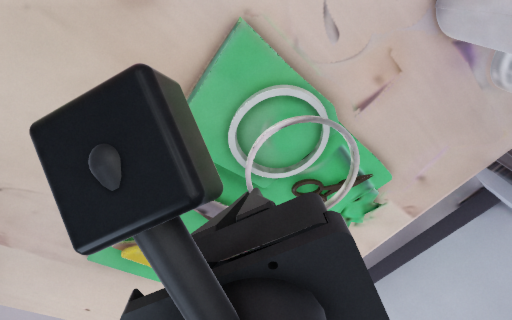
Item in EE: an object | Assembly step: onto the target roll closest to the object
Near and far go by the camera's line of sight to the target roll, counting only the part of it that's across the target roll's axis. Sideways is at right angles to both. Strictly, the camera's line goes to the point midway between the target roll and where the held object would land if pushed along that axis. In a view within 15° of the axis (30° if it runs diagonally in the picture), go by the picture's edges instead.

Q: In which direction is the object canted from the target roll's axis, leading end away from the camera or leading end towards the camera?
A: Away

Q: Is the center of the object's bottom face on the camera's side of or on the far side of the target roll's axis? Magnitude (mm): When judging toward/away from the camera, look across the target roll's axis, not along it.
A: 9.6 mm to the far side

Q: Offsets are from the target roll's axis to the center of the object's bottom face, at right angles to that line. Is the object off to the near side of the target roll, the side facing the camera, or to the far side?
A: far

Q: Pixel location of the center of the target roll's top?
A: (279, 138)

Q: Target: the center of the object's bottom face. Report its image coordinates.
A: (300, 170)

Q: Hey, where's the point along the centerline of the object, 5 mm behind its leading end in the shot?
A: (302, 173)

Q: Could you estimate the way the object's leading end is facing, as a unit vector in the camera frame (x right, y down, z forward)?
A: [-0.05, -0.42, 0.90]

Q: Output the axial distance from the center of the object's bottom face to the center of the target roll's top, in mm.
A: 39.0

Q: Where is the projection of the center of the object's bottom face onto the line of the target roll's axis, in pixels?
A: (290, 163)

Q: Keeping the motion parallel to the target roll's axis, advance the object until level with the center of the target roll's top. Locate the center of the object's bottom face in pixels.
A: (288, 144)

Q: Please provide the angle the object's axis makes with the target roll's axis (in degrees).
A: 10
